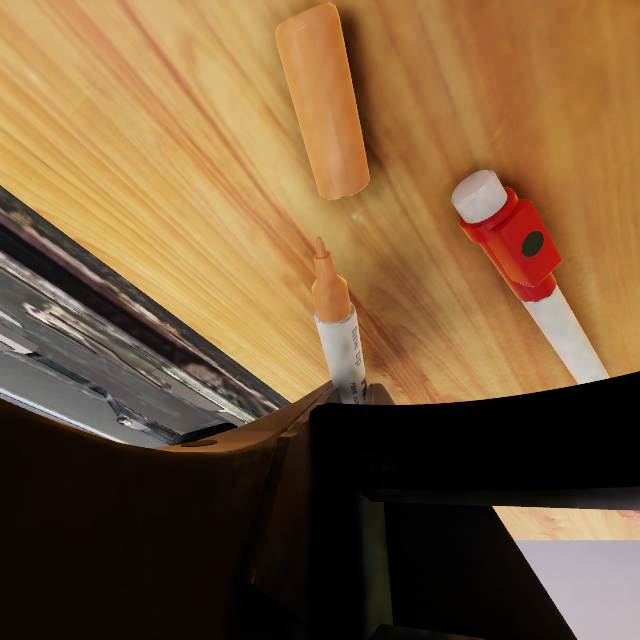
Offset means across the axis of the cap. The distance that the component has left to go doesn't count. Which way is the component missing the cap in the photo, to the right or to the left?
It's missing it to the left.

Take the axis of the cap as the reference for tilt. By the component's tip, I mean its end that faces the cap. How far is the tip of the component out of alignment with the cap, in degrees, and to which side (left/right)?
5.8 degrees, right

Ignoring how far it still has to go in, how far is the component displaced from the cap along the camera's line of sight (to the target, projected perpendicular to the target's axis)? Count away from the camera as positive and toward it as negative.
-7.4 mm

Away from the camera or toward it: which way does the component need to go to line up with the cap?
away
